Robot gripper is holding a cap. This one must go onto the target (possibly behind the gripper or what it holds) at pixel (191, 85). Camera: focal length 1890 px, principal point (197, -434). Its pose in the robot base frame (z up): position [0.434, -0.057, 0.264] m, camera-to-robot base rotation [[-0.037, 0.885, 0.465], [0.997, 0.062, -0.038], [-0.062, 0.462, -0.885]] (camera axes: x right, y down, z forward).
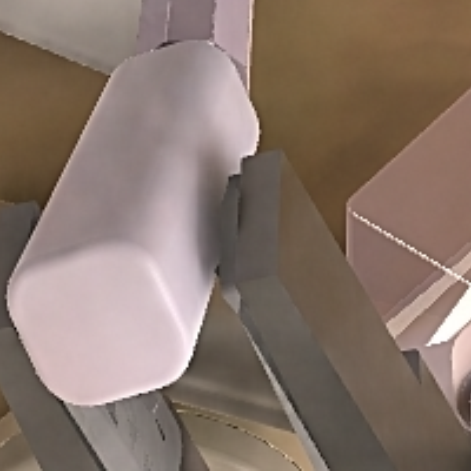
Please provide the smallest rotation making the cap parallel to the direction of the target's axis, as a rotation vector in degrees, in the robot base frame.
[-8, 16, 0]
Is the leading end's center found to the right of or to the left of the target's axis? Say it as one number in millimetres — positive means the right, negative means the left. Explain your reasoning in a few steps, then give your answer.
Leading end at (183, 109), target at (191, 85)
Gap along the axis ≈ 4.1 mm
Pushed straight on, it lands at (186, 84)
Its miss has a component of 5.1 px to the left
Scale that way ≈ 8.46 px/mm
Offset = 5.1 / 8.46 = 0.6 mm
Answer: -0.6
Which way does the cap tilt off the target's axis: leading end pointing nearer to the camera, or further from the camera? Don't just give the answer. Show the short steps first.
If it were straight, the cap would be seen about 44° from end-on
It's seen about 29° from end-on
Its back end leans 44 - 29 = 15° nearer to the camera, so its leading end points further from the camera
Answer: further
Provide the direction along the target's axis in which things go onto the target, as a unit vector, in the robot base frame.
[0.00, 0.00, -1.00]
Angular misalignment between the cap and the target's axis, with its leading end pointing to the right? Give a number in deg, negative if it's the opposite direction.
8
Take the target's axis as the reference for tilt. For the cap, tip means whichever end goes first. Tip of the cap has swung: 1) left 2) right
2
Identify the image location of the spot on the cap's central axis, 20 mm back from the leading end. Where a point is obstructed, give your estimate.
(147, 198)
